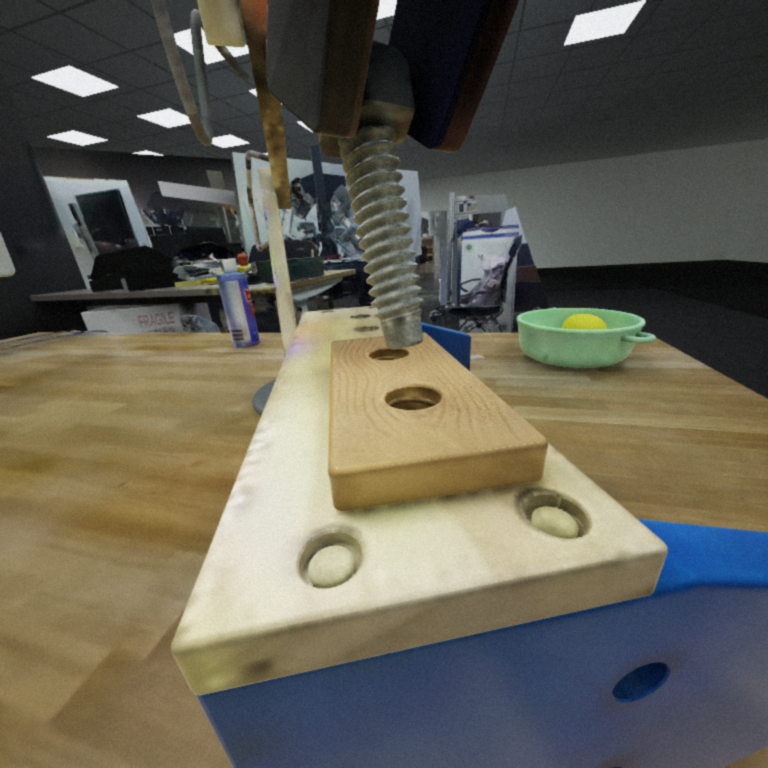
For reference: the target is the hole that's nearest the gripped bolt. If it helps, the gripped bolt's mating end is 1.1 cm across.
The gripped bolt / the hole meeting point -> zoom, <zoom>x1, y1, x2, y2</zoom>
<zoom>170, 130, 500, 460</zoom>
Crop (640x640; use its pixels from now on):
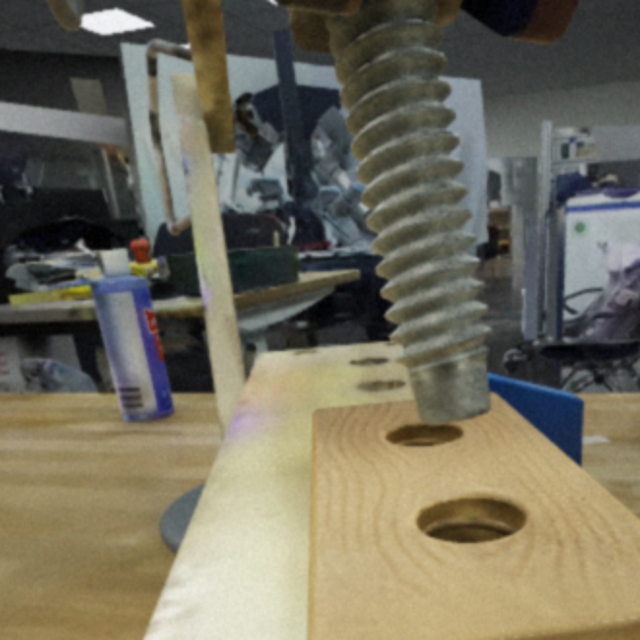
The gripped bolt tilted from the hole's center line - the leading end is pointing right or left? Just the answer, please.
Right
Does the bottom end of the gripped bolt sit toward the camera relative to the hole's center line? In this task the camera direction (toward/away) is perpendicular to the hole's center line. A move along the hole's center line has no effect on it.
Yes
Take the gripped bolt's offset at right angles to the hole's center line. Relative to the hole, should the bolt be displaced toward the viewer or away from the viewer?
Away from the viewer
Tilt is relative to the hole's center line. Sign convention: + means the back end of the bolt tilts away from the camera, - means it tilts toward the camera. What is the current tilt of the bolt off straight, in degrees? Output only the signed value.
+8
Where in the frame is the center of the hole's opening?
(470, 517)
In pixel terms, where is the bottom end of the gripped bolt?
(456, 418)
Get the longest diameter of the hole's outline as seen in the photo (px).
109
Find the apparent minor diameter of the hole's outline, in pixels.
46
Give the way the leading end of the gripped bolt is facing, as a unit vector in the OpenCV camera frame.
[0.20, 0.95, 0.23]
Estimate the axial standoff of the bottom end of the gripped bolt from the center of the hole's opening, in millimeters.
13
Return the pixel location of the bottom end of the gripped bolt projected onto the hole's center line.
(467, 415)
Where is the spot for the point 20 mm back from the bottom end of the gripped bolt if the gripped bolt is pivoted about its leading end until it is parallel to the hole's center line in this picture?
(448, 231)
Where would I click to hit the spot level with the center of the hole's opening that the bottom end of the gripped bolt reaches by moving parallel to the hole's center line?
(460, 521)
